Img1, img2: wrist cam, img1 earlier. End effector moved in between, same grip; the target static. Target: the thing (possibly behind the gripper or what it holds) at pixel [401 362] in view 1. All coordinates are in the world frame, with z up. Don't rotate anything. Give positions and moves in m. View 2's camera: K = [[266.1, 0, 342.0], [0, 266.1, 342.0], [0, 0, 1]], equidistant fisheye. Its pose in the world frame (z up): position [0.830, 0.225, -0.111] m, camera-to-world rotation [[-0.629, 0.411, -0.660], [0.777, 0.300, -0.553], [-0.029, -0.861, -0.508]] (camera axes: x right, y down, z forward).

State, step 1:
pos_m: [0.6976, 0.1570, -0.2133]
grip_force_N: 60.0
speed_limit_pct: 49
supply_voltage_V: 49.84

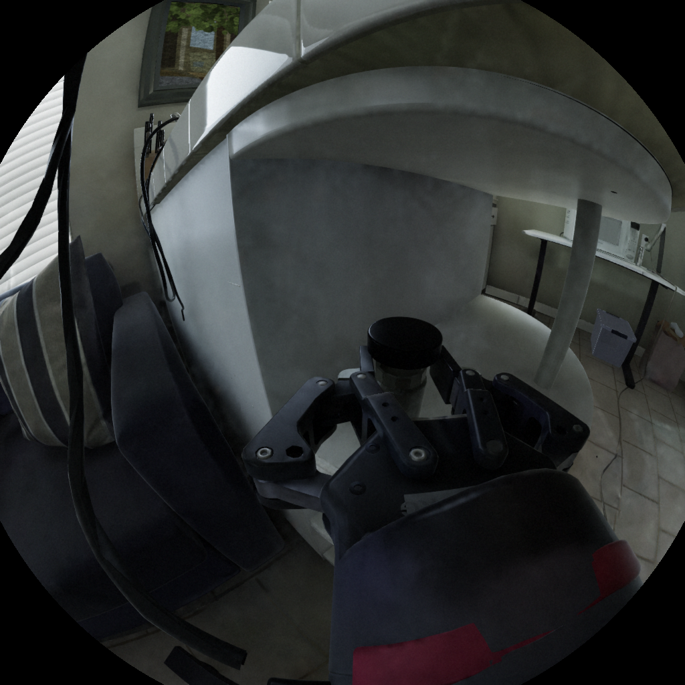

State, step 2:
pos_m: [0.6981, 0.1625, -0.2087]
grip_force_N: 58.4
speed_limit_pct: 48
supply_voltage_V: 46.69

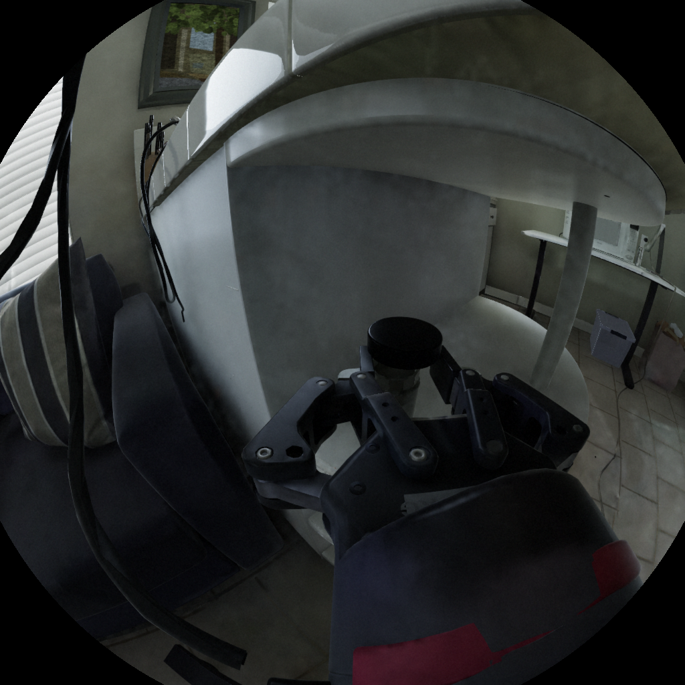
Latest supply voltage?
46.69 V

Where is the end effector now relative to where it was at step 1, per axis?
[0.0005, 0.0055, 0.0046]

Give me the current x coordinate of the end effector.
0.6981 m

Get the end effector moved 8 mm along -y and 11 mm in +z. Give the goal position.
[0.6981, 0.1545, -0.1977]
